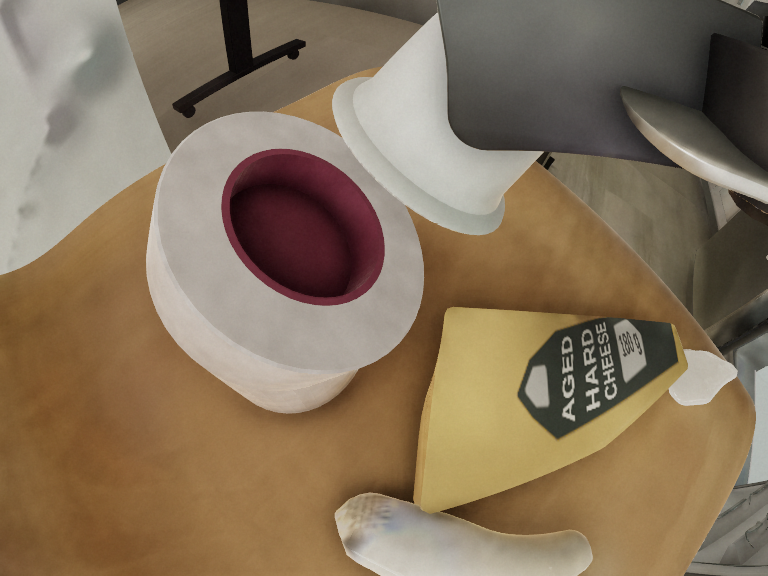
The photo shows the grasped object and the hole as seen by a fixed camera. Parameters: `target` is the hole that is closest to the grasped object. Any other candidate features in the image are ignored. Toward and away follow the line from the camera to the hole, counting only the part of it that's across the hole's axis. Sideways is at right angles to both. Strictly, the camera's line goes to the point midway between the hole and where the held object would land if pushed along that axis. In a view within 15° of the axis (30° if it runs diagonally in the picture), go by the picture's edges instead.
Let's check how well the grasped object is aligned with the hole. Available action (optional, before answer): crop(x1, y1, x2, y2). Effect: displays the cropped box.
crop(160, 10, 540, 390)
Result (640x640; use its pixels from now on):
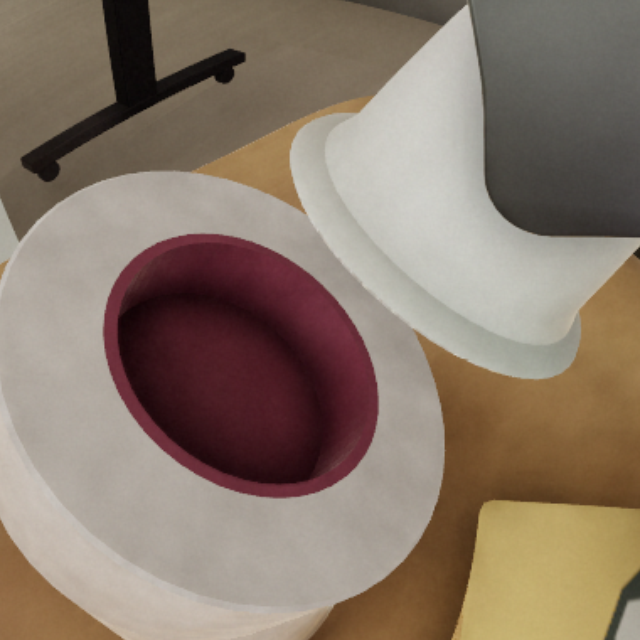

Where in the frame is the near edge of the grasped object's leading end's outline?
(382, 309)

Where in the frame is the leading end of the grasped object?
(448, 233)

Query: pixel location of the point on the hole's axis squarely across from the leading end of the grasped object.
(401, 195)

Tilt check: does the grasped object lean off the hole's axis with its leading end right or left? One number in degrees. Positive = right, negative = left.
5.1

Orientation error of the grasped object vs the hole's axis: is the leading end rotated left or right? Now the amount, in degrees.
5.1 degrees right

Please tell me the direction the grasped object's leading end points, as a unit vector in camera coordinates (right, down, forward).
[-0.54, 0.44, 0.71]

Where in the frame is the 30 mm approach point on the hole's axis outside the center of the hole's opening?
(383, 213)

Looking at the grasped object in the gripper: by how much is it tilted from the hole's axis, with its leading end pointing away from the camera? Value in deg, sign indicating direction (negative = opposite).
-0.7

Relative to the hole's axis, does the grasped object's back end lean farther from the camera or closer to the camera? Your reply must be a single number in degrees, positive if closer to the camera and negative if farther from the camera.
-0.7

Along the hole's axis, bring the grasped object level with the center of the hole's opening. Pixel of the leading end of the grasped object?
(292, 377)
